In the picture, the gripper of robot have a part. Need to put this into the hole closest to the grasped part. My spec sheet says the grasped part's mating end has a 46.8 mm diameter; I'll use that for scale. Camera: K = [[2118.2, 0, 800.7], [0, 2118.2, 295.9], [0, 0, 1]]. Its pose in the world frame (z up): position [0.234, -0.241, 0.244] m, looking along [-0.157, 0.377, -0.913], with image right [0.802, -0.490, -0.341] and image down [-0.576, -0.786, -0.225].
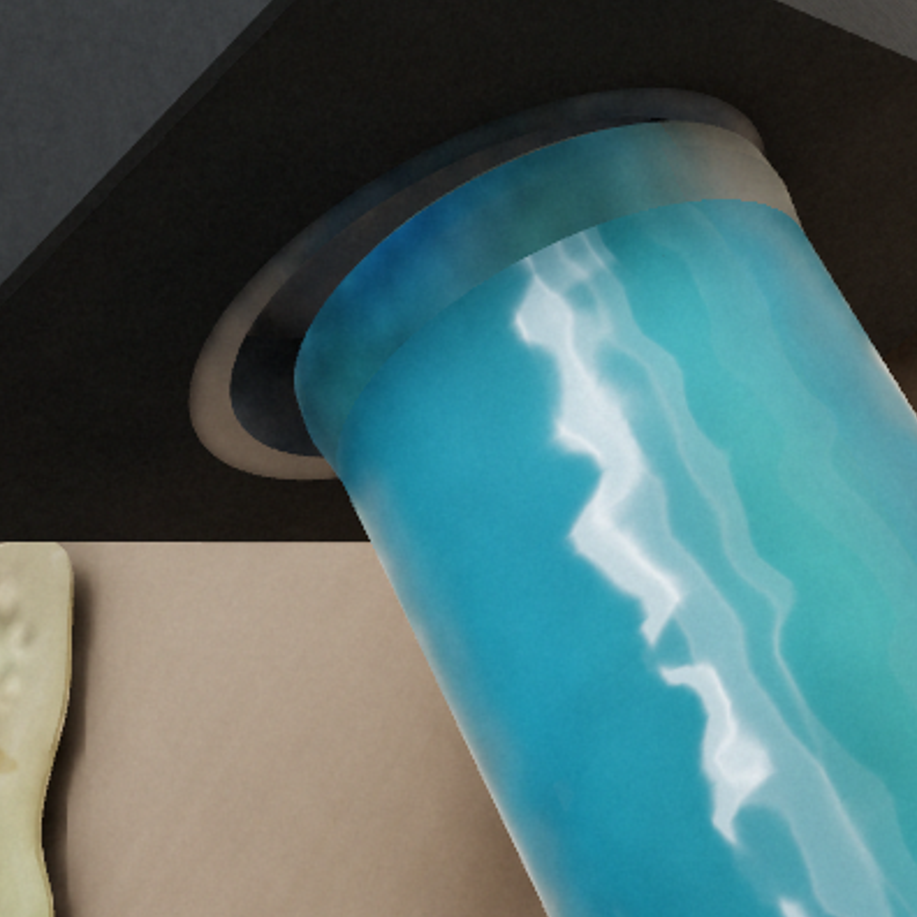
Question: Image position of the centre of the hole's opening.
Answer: x=492, y=297
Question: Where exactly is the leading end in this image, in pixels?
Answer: x=536, y=282
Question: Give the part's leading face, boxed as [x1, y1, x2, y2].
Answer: [288, 108, 765, 435]
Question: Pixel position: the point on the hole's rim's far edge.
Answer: x=547, y=391
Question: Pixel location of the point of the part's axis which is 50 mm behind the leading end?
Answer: x=803, y=772
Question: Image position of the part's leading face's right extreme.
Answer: x=763, y=160
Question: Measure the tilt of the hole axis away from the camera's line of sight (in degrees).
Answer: 64°
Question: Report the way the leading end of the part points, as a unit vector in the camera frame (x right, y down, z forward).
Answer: [-0.48, -0.78, 0.40]
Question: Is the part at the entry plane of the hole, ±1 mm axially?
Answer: yes
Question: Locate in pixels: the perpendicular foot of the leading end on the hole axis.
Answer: x=496, y=304
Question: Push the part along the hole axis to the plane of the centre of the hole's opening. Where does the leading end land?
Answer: x=532, y=275
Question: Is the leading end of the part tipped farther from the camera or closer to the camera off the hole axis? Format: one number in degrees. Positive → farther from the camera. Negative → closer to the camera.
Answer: 1
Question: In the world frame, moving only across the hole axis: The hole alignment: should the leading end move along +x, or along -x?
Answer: -x
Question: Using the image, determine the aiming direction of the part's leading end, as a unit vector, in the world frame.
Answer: [0.01, 1.00, -0.03]
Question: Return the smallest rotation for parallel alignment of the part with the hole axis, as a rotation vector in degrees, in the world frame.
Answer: [2, 0, 0]
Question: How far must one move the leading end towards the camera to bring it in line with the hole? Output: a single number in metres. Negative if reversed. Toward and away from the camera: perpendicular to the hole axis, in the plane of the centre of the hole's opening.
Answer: 0.0000
